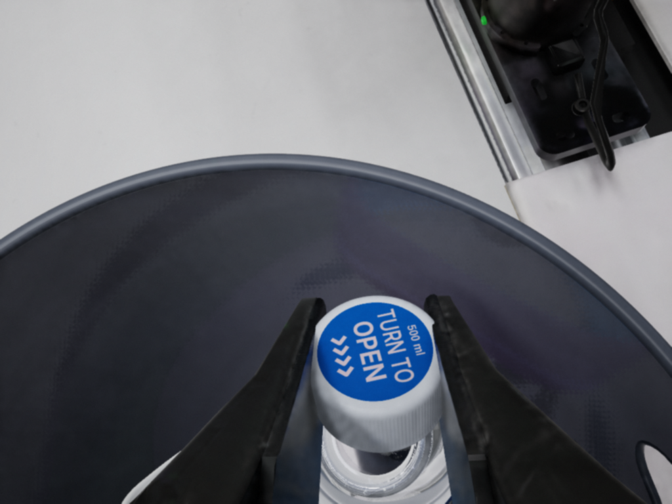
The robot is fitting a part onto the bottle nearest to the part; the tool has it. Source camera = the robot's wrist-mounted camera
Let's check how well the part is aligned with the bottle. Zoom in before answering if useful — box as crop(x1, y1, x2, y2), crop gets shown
crop(190, 154, 540, 504)
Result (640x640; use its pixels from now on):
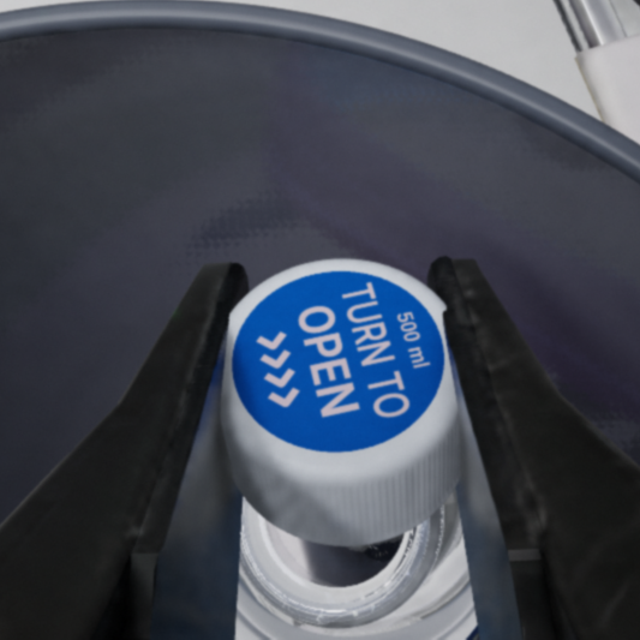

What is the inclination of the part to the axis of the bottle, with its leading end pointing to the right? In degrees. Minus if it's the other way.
1

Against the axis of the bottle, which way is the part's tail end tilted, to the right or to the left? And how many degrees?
left, 1 deg

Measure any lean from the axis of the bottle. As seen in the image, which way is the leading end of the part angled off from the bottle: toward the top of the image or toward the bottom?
bottom

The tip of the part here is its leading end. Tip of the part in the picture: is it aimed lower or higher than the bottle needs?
lower

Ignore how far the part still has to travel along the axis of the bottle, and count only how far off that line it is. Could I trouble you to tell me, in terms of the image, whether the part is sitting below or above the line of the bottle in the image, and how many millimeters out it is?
Above, 11.3 mm

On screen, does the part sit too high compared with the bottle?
Yes

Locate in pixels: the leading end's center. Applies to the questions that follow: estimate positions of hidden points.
(345, 427)

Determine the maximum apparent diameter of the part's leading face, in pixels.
247 px

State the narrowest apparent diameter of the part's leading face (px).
220 px

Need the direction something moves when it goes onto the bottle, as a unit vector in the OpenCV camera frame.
[0.11, 0.27, 0.96]

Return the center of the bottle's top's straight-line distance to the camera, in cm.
14.7 cm

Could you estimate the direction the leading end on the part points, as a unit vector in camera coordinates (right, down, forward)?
[0.12, 0.67, 0.73]

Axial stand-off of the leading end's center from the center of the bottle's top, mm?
Can't tell exactly from nearly end-on: about 0 to 16 mm. A look from the side would help.

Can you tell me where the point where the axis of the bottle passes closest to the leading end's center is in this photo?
(323, 521)

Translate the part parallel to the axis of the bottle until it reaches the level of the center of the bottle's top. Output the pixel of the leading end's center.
(348, 430)
